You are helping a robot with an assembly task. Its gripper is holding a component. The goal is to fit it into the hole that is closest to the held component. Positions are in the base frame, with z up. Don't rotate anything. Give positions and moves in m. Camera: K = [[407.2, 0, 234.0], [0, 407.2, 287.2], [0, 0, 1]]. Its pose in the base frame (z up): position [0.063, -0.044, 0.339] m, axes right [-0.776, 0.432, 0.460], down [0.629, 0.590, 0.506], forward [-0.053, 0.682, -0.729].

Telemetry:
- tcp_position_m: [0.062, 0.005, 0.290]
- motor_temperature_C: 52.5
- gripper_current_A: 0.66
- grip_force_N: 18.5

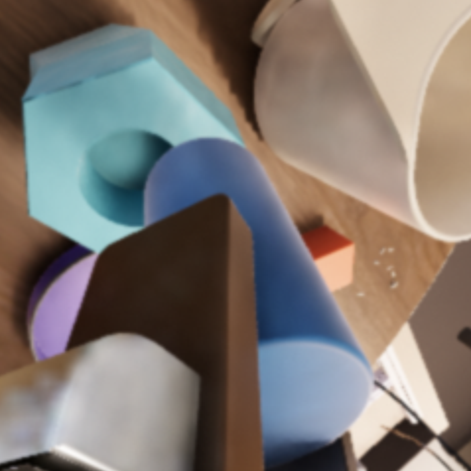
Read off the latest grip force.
18.5 N

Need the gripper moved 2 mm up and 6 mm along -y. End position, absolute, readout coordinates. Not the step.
[0.062, -0.001, 0.292]
